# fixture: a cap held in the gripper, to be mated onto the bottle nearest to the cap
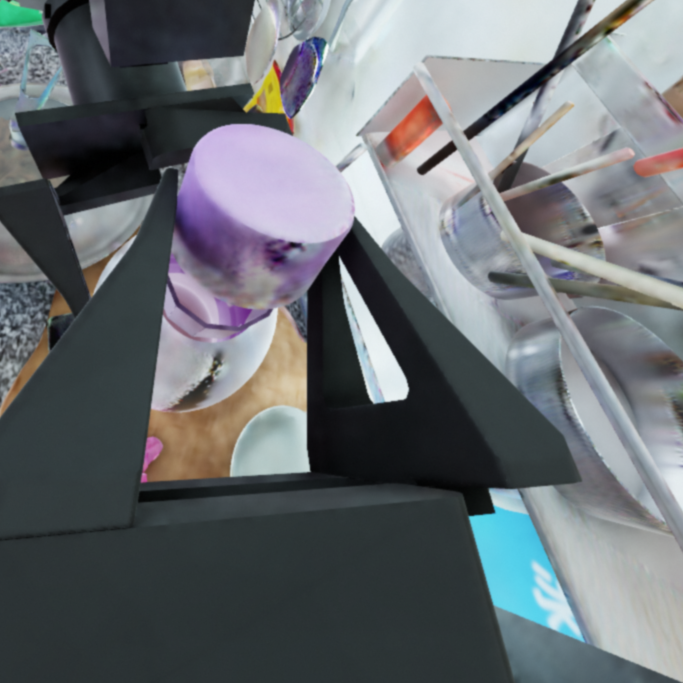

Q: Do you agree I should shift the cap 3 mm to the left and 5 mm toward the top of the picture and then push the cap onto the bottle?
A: No. That move goes the wrong way. Swing the cap's top 3° to the left and 19° toward the bottom of the picture, pivoting on its leading end. Shift the cap 3 mm to the left and 5 mm toward the bottom of the picture. Then guide it straight on.
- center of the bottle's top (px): [228, 264]
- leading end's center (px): [245, 238]
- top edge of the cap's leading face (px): [238, 185]
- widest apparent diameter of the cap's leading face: 157 px
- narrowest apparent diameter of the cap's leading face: 116 px
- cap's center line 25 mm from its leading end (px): [274, 181]
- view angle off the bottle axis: 21°
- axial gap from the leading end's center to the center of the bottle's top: 12 mm
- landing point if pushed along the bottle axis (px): [235, 249]
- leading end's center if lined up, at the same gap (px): [237, 254]
